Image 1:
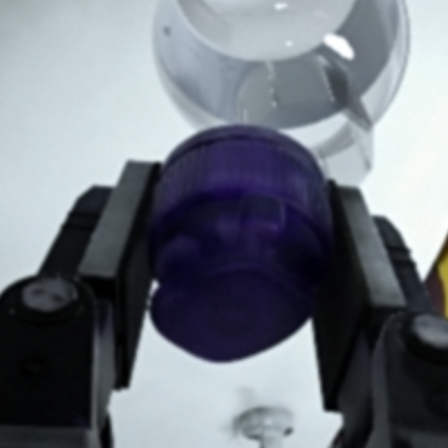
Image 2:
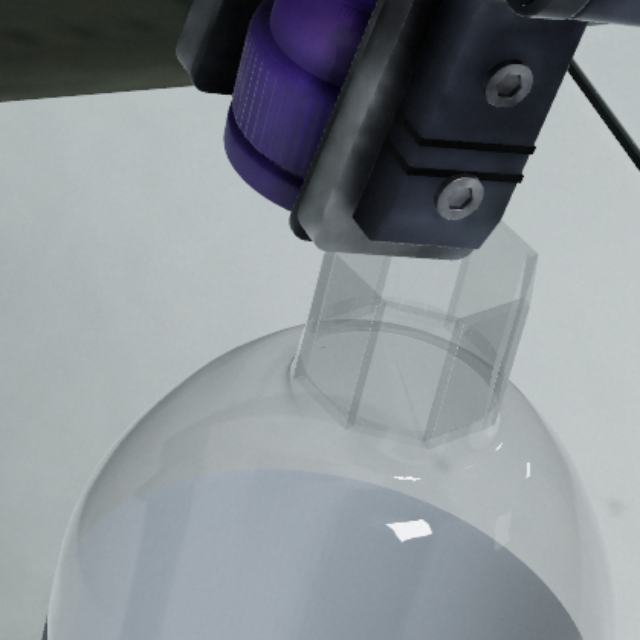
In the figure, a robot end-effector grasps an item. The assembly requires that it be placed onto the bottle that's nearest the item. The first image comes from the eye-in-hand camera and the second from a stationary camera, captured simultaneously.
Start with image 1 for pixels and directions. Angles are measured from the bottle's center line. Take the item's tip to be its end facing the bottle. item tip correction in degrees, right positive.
-4

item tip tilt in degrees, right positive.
4

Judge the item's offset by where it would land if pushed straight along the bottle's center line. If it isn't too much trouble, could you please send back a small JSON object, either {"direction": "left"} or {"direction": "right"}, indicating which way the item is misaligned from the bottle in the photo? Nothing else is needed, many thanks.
{"direction": "left"}

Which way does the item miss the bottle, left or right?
left

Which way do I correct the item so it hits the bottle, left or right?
right

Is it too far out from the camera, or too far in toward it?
Too far out from the camera, 2.8 mm.

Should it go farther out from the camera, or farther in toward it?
Farther in toward the camera, 2.8 mm.

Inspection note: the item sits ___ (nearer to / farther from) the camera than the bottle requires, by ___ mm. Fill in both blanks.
Farther from, 2.8 mm
